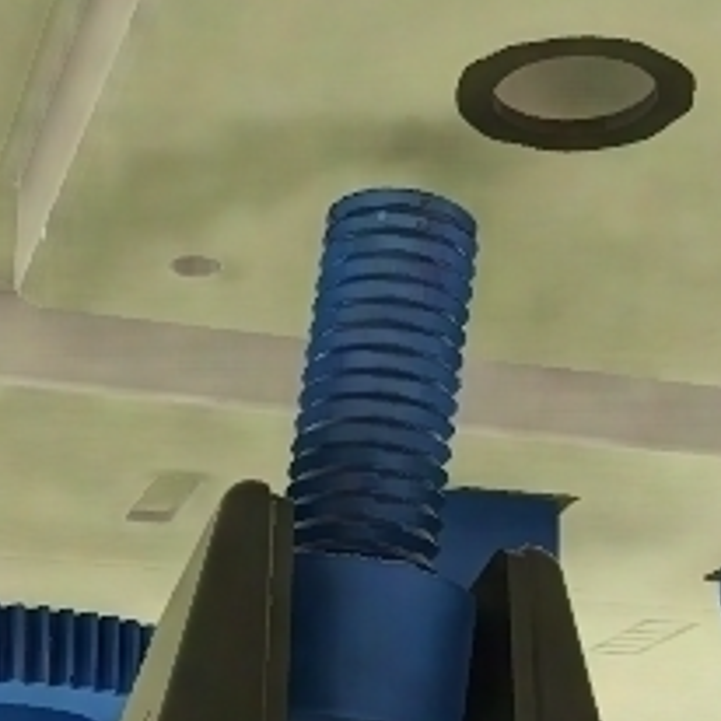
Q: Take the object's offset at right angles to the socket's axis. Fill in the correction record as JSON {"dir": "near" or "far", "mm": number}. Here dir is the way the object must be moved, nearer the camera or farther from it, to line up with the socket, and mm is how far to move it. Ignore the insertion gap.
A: {"dir": "near", "mm": 2}

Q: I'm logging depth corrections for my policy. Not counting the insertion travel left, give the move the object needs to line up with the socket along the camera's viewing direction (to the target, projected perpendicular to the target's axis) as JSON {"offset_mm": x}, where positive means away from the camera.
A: {"offset_mm": -2}

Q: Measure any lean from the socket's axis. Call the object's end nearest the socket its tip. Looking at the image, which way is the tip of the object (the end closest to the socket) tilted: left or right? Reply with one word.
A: right

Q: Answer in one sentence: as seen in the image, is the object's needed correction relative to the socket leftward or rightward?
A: Its needed correction is rightward.

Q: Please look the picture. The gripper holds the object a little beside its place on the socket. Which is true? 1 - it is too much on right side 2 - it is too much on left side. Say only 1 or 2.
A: 2

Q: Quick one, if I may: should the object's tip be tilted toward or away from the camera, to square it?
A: Toward

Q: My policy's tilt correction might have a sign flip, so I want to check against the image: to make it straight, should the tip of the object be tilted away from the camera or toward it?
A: The tip should be tilted toward the camera.
